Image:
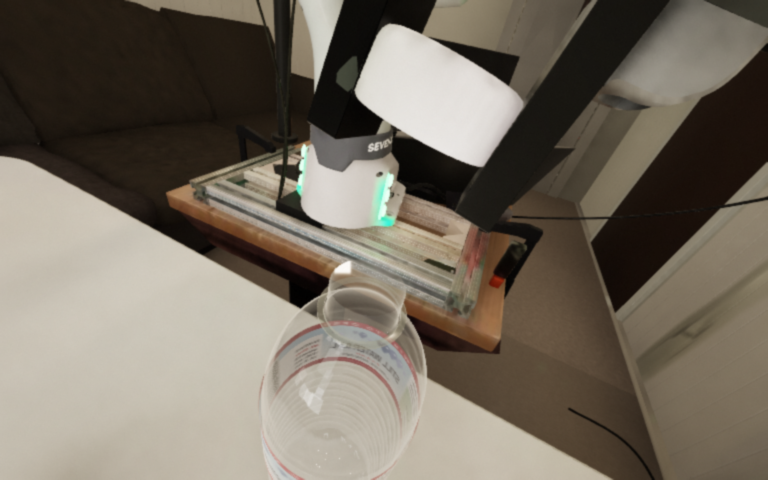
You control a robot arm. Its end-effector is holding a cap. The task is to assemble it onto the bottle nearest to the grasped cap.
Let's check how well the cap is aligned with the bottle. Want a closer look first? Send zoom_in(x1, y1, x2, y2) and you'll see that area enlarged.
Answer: zoom_in(270, 50, 670, 450)
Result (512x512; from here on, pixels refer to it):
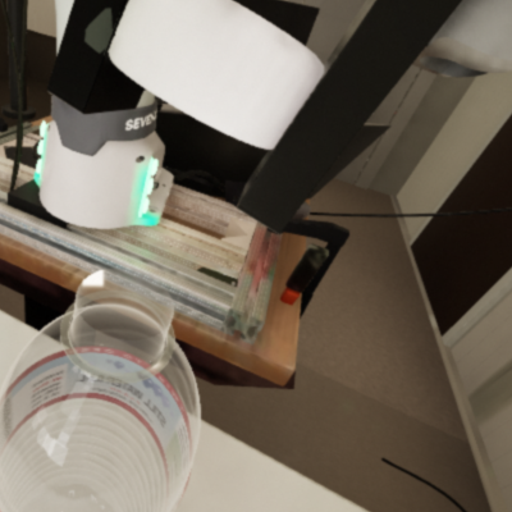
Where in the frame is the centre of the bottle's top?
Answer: (125, 300)
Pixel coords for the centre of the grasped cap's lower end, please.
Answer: (195, 100)
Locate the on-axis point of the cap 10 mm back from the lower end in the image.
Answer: (232, 30)
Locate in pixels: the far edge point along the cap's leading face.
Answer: (194, 88)
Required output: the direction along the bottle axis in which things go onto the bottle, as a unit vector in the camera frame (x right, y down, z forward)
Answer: [-0.19, 0.80, 0.57]
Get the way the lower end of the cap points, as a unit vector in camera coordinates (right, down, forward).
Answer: [-0.43, 0.76, 0.49]
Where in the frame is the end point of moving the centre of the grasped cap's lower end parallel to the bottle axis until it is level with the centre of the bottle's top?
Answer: (139, 312)
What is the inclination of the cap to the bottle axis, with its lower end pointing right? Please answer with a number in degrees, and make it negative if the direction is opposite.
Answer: -14
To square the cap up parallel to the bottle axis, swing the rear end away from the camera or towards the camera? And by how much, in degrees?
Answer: Towards, 4°
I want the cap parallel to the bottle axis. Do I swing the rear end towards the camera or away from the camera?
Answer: Towards
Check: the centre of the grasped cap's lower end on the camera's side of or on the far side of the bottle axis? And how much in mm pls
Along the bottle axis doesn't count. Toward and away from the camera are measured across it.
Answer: Camera's side, 2.7 mm
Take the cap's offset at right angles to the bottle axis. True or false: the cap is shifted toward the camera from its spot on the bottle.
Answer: True
